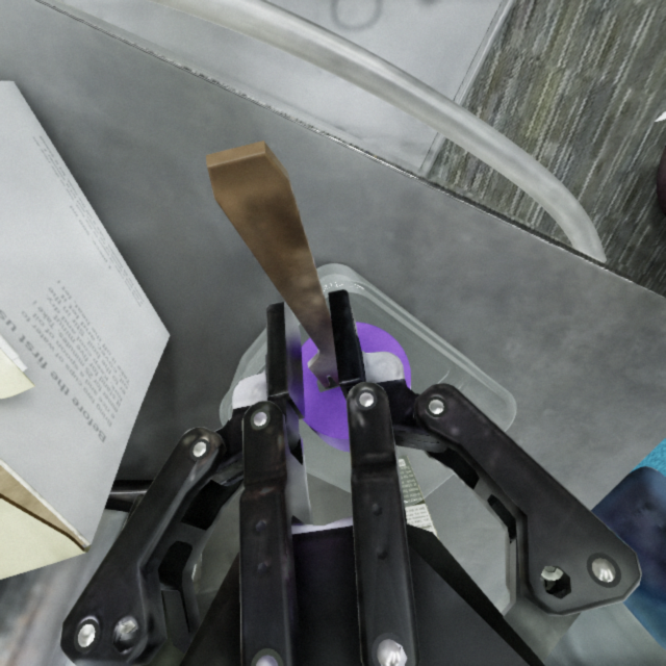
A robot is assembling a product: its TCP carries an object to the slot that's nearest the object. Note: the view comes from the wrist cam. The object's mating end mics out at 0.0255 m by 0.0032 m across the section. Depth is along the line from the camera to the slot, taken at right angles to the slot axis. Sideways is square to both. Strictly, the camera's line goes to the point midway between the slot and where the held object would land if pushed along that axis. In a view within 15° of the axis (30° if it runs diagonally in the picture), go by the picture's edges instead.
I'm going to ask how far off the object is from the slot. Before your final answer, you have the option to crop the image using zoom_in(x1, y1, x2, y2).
zoom_in(230, 220, 420, 410)
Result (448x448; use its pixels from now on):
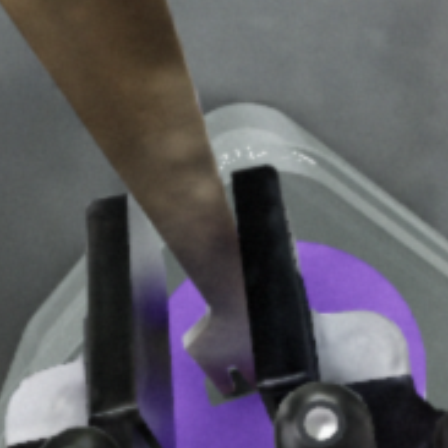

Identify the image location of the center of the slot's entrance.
(278,369)

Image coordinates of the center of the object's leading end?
(272,379)

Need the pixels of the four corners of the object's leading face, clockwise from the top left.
(220,382), (324,363), (326,375), (221,395)

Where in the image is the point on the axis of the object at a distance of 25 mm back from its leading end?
(259,352)

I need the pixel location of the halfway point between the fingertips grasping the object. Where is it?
(191,216)

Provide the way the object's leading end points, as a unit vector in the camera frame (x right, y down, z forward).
[0.14, 0.33, 0.93]

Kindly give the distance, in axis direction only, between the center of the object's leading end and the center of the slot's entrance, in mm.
4.5

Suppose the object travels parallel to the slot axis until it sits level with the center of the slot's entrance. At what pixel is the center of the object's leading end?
(275,385)

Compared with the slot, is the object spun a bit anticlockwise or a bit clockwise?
clockwise

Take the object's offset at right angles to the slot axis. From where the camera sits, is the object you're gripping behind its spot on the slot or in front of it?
In front

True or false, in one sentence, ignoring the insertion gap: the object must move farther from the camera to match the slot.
True, it must move farther from the camera.

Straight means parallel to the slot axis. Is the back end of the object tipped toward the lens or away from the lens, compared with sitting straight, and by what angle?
Toward the lens, 6°

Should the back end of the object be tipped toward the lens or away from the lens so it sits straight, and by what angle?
Away from the lens, 6°
